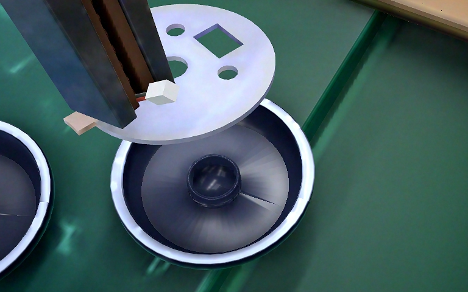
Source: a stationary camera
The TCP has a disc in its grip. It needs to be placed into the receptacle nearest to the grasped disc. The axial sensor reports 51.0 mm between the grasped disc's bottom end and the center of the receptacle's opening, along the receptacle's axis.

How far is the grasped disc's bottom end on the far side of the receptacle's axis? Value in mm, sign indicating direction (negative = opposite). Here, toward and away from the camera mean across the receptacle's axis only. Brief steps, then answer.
Leading end at (166, 75), receptacle at (211, 169)
Gap along the axis ≈ 51.0 mm
Pushed straight in, it lands at (191, 170)
Its miss has a component of 4.3 px further from the camera
Scale that way ≈ 2.63 px/mm
Offset = 4.3 / 2.63 = 1.6 mm
So: 1.6

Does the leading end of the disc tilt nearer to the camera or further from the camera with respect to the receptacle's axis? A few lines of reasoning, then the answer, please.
If it were straight, the disc would be seen about 38° from end-on
It's seen about 47° from end-on
Its top leans 47 - 38 = 9° further from the camera, so its leading end points nearer to the camera
So: Nearer
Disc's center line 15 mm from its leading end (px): (158, 33)
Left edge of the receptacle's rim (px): (122, 191)
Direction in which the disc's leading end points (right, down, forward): [0.07, 0.65, 0.75]
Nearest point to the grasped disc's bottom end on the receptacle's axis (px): (190, 75)
